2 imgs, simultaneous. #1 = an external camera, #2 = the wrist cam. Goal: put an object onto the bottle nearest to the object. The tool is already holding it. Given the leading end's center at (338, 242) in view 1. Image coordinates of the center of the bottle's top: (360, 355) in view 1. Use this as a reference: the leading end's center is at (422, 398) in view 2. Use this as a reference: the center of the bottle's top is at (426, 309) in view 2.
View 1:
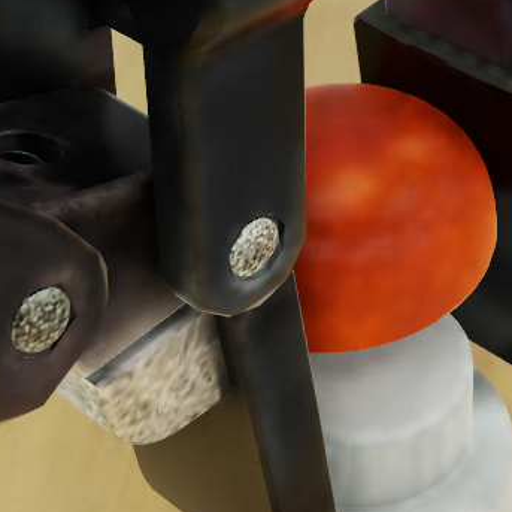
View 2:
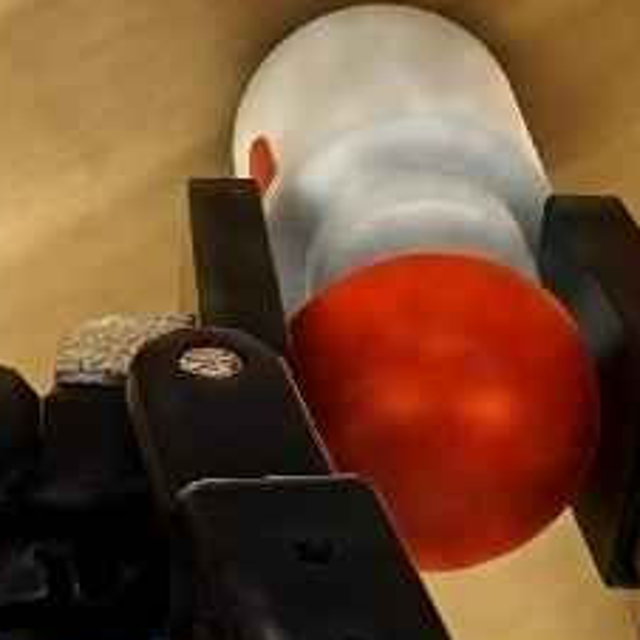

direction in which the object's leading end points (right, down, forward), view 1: [0.07, 0.72, 0.69]
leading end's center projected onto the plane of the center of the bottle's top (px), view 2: (407, 342)
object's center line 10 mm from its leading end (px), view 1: (327, 159)
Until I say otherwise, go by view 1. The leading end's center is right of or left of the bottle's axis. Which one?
left
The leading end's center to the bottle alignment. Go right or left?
right
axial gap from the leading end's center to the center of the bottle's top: 11.8 mm
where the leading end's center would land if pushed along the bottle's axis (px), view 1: (343, 330)
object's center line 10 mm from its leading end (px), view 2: (441, 457)
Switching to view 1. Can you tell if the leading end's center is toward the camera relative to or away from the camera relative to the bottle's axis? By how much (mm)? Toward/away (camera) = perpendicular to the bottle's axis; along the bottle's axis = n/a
away, 3.6 mm
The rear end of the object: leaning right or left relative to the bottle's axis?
left
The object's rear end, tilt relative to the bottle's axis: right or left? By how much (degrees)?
left, 3.4°
